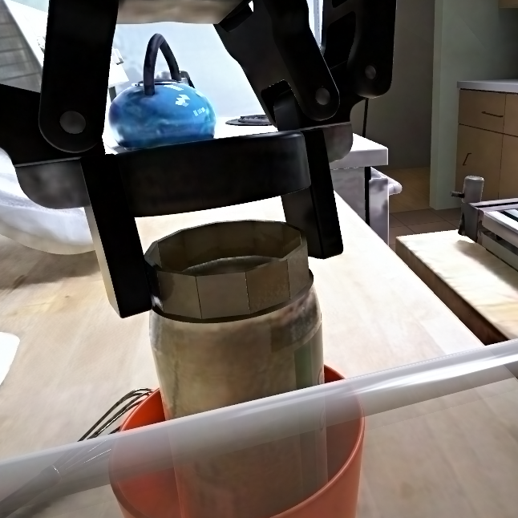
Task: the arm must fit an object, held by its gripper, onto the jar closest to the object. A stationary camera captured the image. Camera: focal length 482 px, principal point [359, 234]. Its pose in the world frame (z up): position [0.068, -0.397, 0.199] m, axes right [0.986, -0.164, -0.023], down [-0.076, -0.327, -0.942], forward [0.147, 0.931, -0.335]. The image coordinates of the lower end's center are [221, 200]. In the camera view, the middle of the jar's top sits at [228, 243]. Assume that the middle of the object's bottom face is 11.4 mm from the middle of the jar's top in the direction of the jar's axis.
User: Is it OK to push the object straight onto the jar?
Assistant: No. Swing the object's rear end 4 degrees to the right and 8 degrees toward the viewer, pivoting on its lower end. Shift the object 2.3 mm toward the viewer. Then push it straight on.

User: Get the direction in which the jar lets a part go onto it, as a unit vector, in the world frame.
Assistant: [0.00, 0.00, -1.00]

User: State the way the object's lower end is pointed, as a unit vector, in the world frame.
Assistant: [0.08, -0.14, -0.99]

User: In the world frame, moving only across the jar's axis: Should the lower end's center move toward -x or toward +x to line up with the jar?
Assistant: +x
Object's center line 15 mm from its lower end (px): [210, 143]
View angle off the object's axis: 84 degrees
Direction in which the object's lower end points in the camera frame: [0.13, 0.97, 0.22]
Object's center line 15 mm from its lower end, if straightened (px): [214, 143]
